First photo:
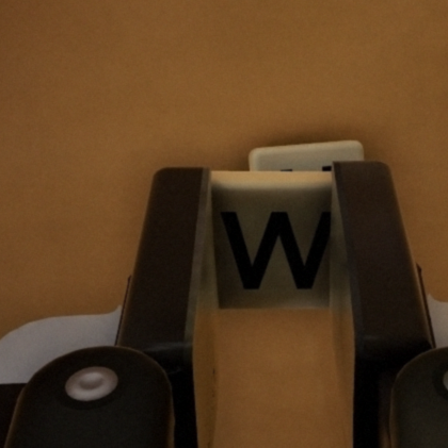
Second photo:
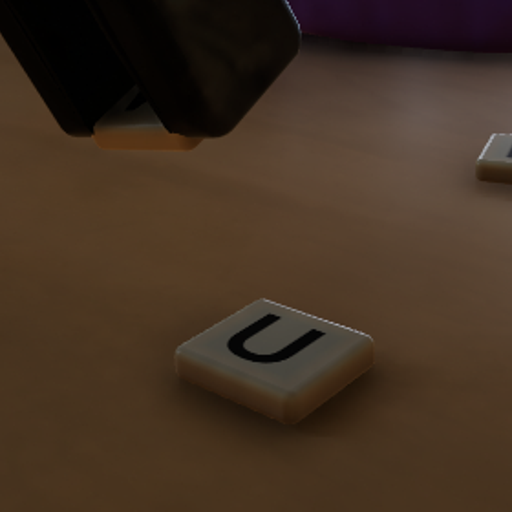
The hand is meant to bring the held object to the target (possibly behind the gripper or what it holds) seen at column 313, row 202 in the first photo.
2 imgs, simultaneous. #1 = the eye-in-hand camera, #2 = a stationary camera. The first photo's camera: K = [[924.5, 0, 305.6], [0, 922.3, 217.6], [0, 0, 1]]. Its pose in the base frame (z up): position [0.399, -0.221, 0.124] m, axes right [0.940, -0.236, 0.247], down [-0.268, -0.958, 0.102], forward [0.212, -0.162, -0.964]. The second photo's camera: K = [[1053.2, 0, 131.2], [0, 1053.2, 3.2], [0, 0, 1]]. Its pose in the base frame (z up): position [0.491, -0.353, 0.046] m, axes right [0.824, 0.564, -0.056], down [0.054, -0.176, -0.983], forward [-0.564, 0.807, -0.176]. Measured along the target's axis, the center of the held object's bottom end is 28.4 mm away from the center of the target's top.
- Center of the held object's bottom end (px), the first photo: (275, 233)
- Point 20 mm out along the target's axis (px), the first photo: (348, 214)
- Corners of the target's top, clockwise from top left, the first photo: (251, 148), (365, 139), (371, 253), (260, 265)
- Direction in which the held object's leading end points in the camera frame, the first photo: [-0.05, -0.48, 0.88]
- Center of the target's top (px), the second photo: (274, 341)
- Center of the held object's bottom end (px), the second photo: (186, 110)
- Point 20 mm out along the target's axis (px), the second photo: (269, 190)
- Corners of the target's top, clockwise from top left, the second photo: (168, 347), (260, 293), (380, 335), (291, 398)
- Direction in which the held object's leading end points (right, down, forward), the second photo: [0.46, 0.85, 0.27]
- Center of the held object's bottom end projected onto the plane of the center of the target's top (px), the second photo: (196, 314)
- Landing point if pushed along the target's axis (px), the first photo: (236, 212)
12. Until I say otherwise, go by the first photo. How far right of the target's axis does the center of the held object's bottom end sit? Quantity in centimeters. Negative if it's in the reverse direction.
-1.25
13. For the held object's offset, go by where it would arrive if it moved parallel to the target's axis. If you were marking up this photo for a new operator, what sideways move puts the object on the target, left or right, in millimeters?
Right, 12.5 mm
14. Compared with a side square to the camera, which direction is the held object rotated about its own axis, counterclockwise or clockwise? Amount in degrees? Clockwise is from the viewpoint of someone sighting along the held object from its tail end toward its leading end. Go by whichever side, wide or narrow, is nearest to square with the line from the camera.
Clockwise, 3°
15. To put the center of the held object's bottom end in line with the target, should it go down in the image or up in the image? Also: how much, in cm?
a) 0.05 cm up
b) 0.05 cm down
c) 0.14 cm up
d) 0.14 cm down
c
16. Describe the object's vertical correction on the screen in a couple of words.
Move it up
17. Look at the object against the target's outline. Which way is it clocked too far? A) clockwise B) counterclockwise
A
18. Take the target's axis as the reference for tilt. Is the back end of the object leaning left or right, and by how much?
Left, 10°
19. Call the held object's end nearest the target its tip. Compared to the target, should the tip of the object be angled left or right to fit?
Left.
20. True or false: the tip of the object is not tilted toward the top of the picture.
False
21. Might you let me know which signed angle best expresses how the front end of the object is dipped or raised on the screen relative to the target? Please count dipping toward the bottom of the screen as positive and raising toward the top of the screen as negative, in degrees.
-23°
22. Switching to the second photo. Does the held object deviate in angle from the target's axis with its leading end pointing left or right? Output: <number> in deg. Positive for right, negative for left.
23
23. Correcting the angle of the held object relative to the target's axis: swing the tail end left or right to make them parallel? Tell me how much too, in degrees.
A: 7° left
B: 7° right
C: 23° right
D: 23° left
C
